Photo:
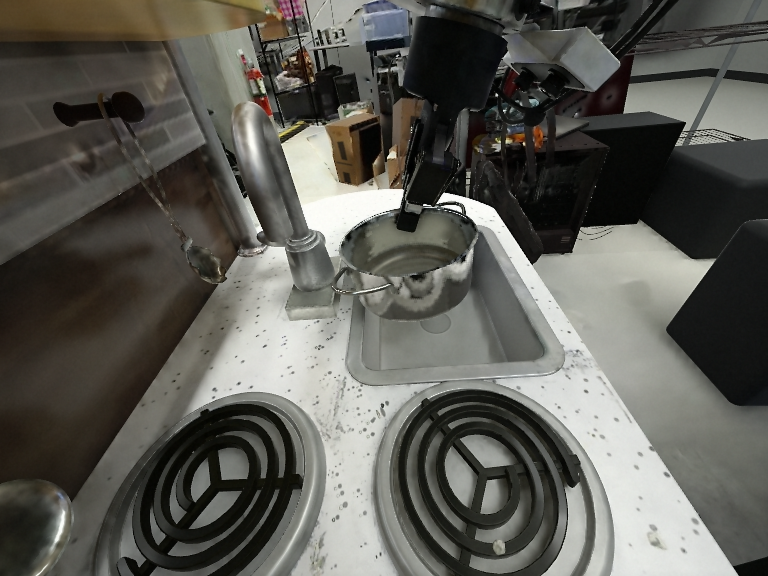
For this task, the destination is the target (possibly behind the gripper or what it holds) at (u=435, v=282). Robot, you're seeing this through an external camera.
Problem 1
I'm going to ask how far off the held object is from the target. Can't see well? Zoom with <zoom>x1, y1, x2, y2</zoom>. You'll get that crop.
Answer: <zoom>220, 80, 680, 540</zoom>
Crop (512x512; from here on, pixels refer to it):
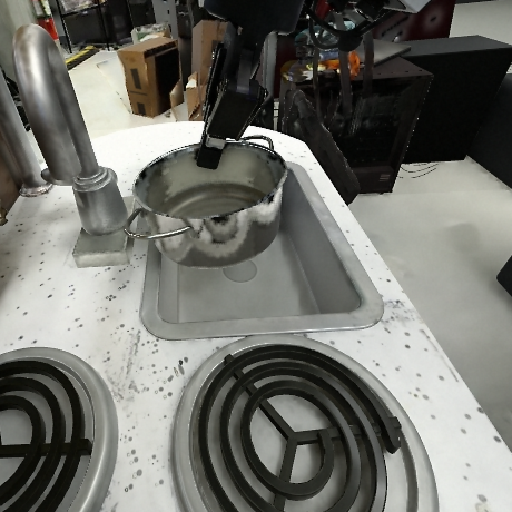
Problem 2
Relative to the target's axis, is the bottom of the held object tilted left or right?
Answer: Right
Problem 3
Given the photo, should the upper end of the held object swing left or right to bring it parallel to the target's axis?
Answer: Right
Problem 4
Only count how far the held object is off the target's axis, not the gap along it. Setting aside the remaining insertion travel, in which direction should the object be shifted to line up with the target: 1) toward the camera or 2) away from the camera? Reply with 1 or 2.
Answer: 2
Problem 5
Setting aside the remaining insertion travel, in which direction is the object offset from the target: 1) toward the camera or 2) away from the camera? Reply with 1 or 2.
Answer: 1
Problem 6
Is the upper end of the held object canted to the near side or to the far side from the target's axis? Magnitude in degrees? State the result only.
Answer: 1° to the far side
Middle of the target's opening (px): [239, 225]
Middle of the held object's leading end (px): [215, 230]
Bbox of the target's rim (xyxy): [157, 164, 367, 324]
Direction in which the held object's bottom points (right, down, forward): [0.17, 0.78, 0.61]
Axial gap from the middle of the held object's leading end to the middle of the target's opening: 13 mm
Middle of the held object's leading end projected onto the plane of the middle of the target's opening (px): [215, 240]
